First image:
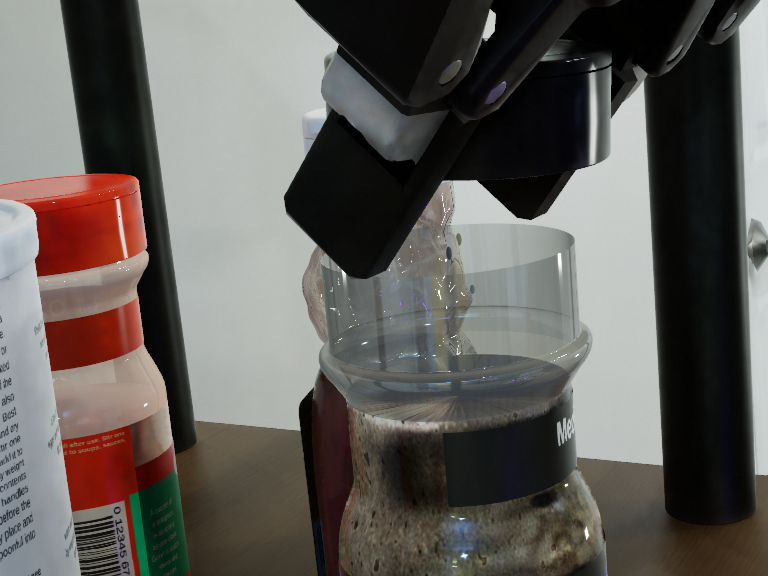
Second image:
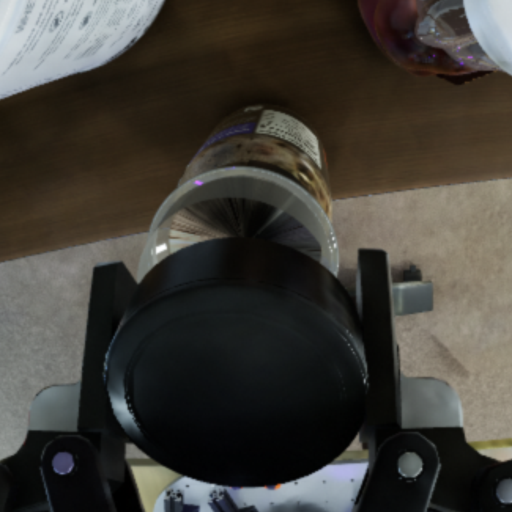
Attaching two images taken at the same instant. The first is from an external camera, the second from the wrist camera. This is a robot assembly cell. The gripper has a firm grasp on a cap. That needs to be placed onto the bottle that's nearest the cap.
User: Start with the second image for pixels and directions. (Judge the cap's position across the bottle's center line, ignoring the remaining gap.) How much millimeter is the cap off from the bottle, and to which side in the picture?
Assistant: 4.3 mm to the right
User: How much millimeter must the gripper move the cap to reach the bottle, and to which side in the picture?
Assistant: 4.3 mm to the left
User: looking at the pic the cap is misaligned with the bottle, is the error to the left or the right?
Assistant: to the right
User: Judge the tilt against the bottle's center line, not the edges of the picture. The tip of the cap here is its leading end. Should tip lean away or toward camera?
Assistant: away
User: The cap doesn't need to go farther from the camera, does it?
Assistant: No, it doesn't.
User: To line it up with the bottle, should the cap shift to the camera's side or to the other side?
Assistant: the camera's side
